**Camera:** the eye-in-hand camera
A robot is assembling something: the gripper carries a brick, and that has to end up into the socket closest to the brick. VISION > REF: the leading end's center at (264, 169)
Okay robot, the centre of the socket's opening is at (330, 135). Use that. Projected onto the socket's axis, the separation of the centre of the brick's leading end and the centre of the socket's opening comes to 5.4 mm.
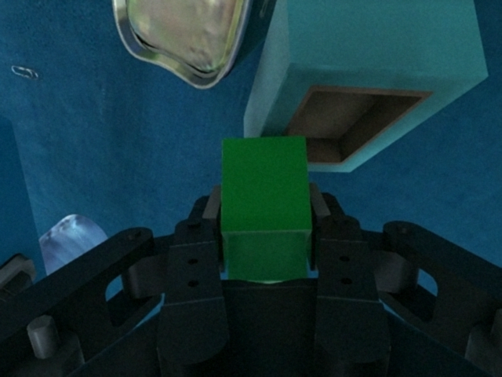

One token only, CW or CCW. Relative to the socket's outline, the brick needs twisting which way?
CW
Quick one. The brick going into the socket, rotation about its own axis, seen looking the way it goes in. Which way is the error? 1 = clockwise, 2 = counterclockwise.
2
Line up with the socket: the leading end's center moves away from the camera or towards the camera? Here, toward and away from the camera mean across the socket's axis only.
Towards
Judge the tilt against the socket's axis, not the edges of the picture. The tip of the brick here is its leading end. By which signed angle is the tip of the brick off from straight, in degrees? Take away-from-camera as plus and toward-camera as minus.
+6°
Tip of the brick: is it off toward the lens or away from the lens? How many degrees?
Away from the lens, 6°
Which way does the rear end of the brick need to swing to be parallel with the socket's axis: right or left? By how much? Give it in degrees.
Left, 1°
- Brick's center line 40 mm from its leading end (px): (266, 258)
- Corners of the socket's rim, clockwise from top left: (313, 90), (423, 96), (340, 163), (270, 161)
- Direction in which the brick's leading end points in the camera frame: [-0.01, -0.94, 0.33]
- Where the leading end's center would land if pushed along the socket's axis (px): (263, 157)
